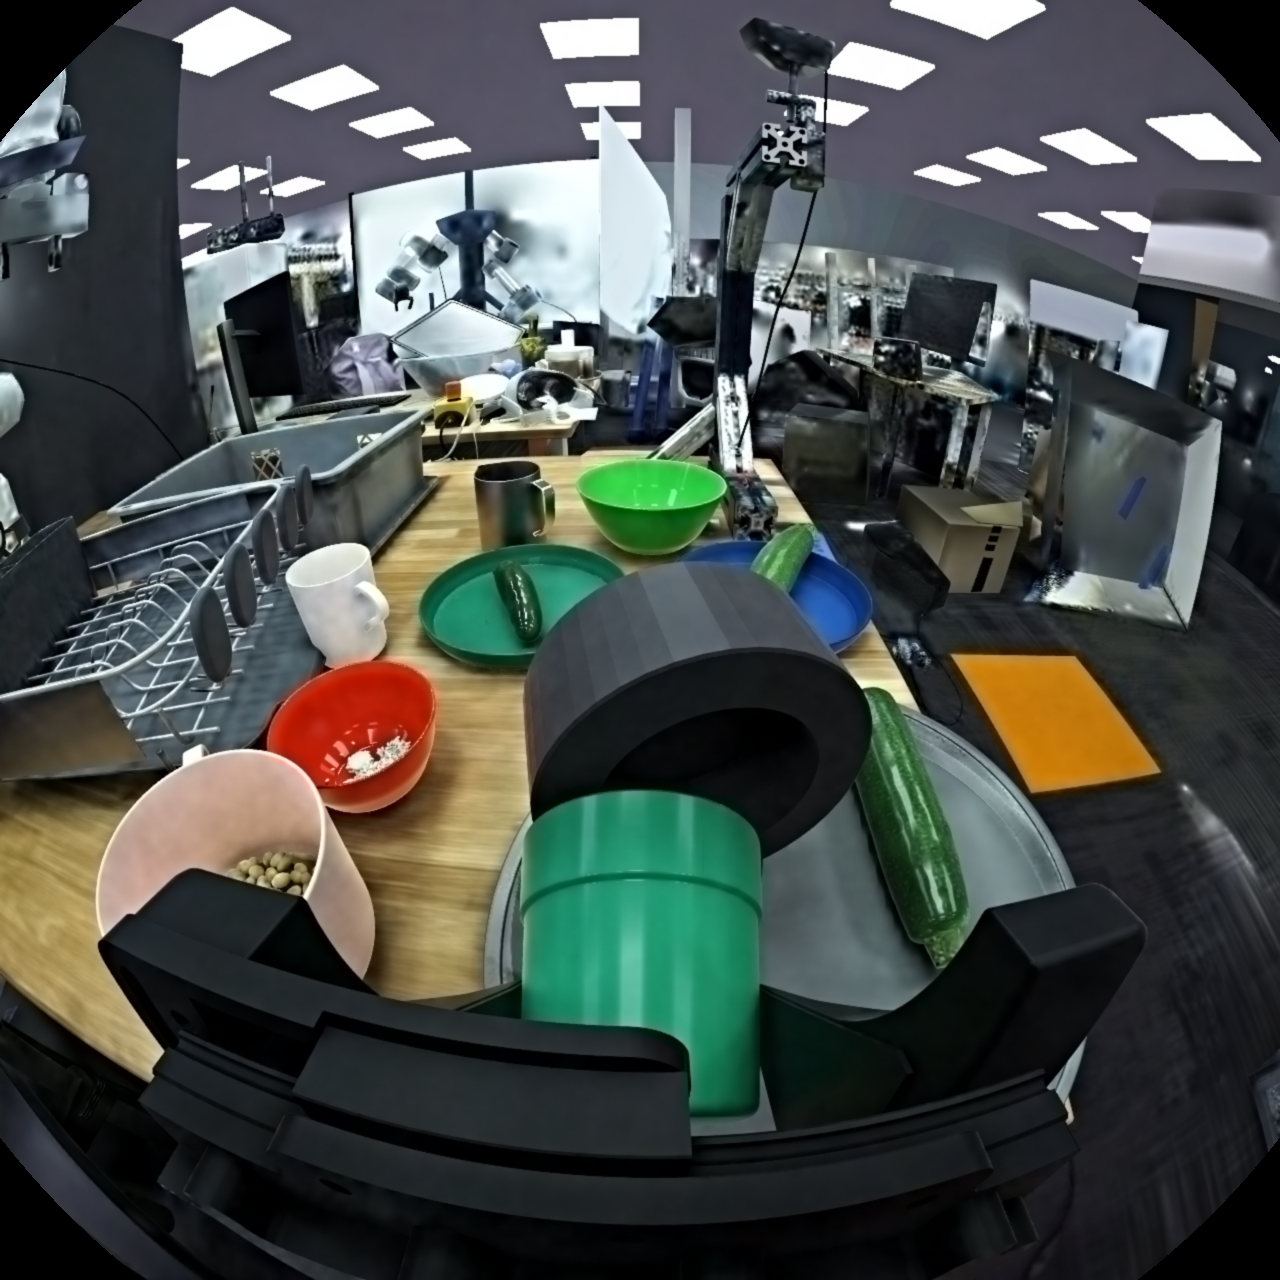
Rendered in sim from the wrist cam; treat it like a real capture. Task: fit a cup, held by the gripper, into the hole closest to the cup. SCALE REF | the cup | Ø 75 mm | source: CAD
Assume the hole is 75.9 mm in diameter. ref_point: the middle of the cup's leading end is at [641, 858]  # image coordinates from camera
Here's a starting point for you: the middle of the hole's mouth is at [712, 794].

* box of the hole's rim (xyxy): [596, 708, 819, 858]
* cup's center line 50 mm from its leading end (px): [640, 1009]
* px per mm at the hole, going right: 3.1
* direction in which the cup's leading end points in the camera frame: [0.01, -0.61, 0.80]
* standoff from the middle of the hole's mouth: 13.3 mm
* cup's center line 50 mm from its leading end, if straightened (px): [678, 1003]
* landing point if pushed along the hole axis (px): [633, 825]
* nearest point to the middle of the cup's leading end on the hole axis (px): [724, 825]
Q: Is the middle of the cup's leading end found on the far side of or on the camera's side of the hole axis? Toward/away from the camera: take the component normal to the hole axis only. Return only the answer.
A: far side
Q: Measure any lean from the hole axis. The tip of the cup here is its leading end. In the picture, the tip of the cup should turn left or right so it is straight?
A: left
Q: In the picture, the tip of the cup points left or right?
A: right
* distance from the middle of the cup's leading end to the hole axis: 28.2 mm
